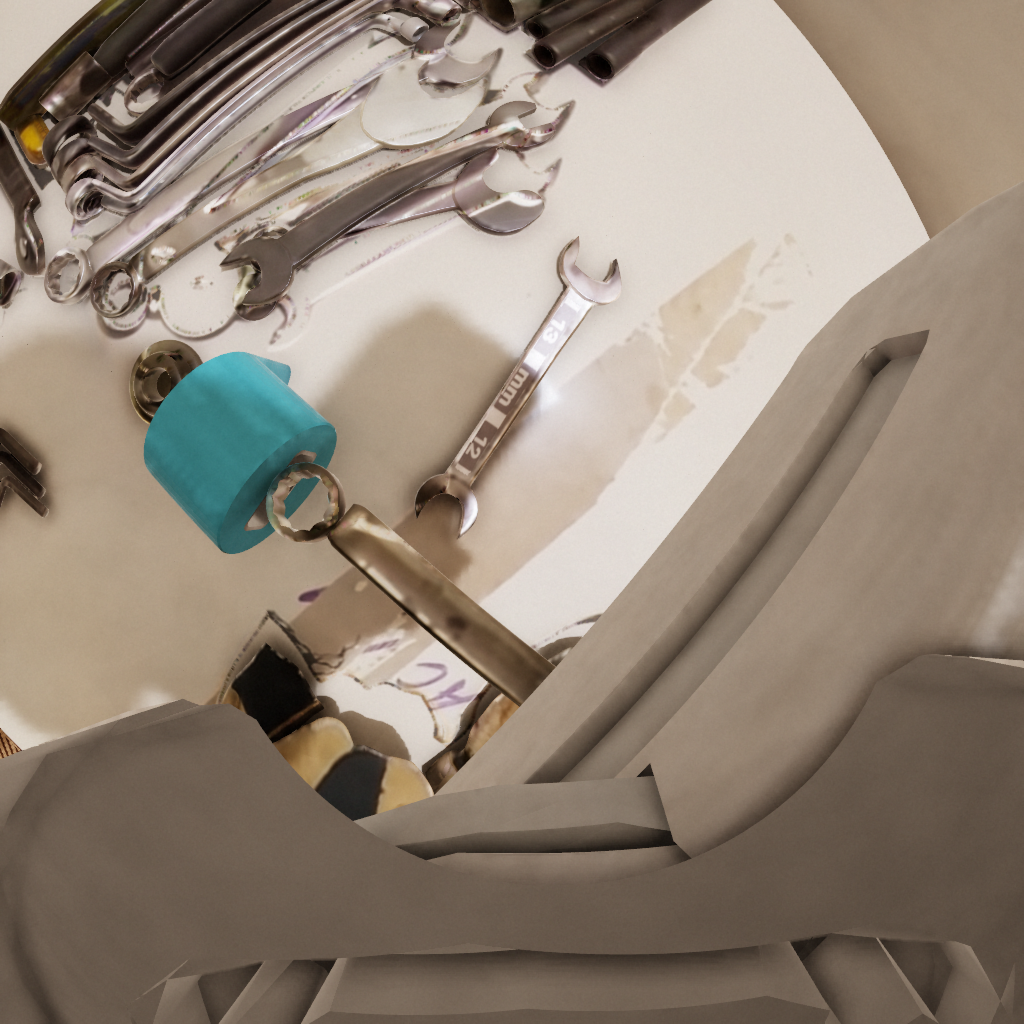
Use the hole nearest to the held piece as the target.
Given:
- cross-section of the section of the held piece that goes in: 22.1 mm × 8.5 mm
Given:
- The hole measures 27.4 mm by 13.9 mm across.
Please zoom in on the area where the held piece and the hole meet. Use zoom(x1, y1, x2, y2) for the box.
zoom(180, 380, 500, 700)
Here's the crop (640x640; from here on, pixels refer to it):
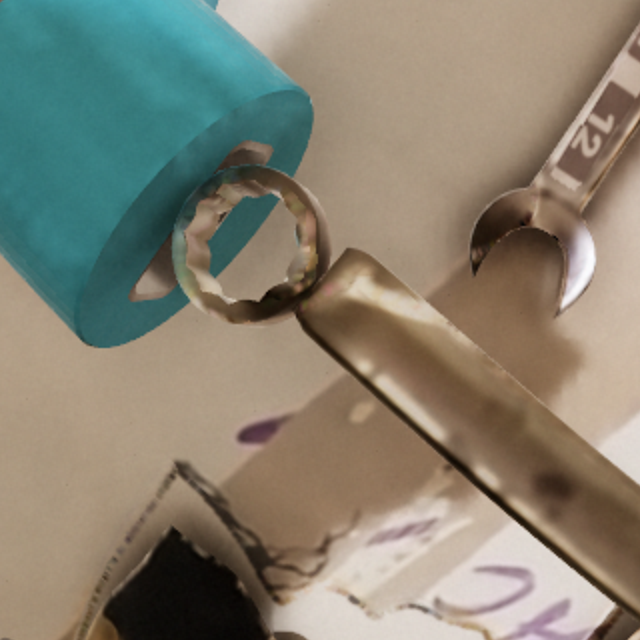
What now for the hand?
Swing the held piece's tail end 5° away from the camera, pivoting on its leading end. Turn it 8° counterclockwise, as seen from its tail end. Shift the held piece 2.3 mm down in the image and 9.0 mm away from the camera. Then guide it straight in.
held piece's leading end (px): [197, 198]
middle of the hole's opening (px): [200, 222]
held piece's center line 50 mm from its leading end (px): [460, 431]
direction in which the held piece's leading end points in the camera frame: [-0.78, -0.62, 0.06]
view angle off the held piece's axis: 64°
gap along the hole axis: 0.4 mm
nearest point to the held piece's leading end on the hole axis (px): [202, 224]
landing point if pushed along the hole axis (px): [195, 196]
